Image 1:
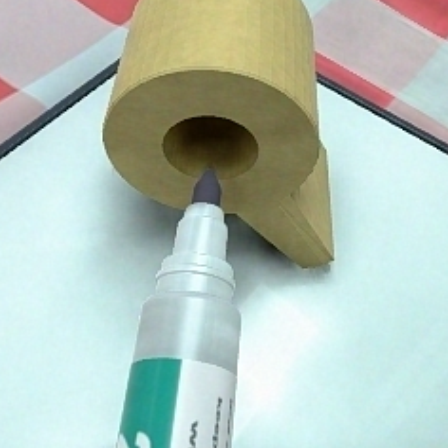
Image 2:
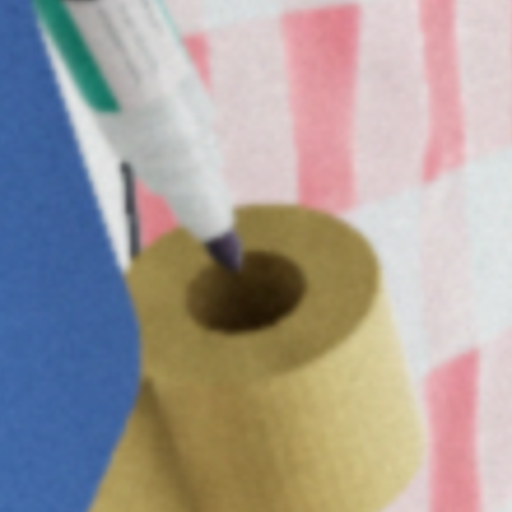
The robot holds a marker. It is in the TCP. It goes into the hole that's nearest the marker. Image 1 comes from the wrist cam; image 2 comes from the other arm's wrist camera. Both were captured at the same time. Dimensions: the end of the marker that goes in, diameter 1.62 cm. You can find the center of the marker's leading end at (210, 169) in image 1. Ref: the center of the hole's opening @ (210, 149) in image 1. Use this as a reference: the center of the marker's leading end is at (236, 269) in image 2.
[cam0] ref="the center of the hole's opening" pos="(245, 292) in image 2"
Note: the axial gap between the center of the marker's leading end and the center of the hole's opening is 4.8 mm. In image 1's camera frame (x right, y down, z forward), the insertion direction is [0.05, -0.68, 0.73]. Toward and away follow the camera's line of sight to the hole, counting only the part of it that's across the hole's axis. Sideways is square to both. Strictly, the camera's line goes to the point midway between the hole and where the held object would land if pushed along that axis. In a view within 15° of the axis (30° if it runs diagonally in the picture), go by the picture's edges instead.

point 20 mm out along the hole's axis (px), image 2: (212, 189)
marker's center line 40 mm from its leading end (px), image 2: (123, 54)

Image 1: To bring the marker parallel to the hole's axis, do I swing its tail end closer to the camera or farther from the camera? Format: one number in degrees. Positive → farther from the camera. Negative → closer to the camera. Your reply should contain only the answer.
-10

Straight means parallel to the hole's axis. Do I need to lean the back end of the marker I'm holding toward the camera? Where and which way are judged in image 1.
Yes.
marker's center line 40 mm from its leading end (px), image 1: (180, 401)
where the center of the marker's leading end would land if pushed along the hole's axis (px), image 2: (244, 293)
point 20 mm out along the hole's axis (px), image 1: (201, 238)
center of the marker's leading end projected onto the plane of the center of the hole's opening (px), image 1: (212, 150)

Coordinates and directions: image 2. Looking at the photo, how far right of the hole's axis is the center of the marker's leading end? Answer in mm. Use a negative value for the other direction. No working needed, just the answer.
-0.2

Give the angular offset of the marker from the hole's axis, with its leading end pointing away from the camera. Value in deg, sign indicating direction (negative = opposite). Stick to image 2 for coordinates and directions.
-5

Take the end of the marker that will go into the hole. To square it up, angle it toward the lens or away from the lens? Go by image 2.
Away from the lens
